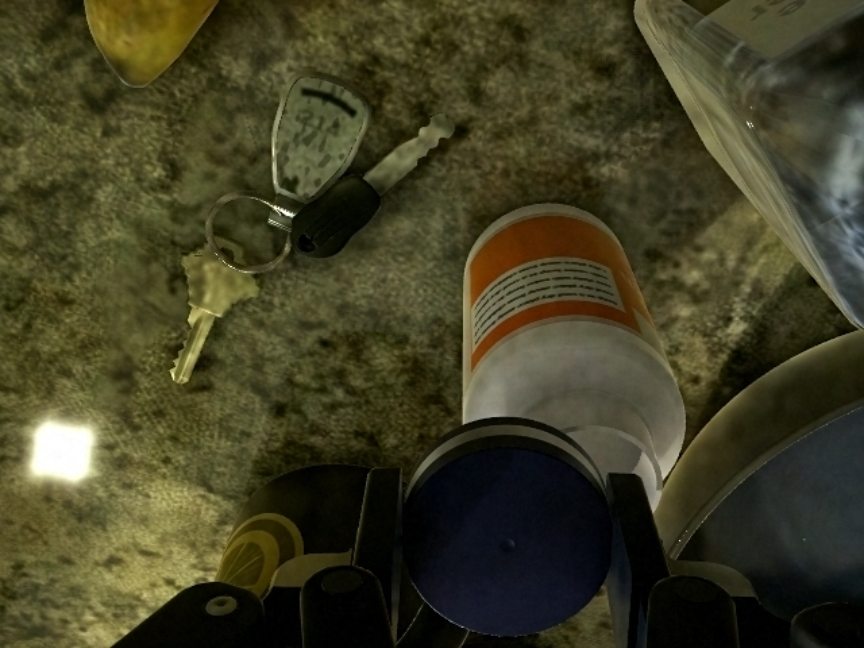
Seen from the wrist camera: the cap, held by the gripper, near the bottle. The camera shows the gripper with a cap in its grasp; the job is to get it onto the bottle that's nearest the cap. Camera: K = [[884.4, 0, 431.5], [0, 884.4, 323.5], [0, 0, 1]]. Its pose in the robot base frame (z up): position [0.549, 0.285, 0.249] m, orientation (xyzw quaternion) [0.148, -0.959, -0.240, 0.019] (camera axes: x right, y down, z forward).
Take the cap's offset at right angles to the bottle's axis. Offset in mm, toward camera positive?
3.4 mm
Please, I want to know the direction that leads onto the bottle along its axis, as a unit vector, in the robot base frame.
[0.00, 0.00, -1.00]
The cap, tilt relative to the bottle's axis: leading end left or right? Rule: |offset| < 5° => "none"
none
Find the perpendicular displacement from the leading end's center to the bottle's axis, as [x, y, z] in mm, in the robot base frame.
[-16.2, -4.1, 0.0]
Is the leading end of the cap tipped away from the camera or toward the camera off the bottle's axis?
Away
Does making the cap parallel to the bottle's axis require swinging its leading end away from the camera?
No
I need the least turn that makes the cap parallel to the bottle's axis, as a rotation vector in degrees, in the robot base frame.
[-11, -4, 0]
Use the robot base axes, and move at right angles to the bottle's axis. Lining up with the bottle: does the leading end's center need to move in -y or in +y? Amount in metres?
0.0041 m -y
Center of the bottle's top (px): (584, 489)
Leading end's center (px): (504, 510)
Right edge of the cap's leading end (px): (607, 499)
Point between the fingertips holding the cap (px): (505, 512)
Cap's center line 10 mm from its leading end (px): (506, 536)
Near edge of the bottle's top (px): (578, 425)
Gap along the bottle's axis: 0.0081 m
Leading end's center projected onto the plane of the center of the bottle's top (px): (503, 484)
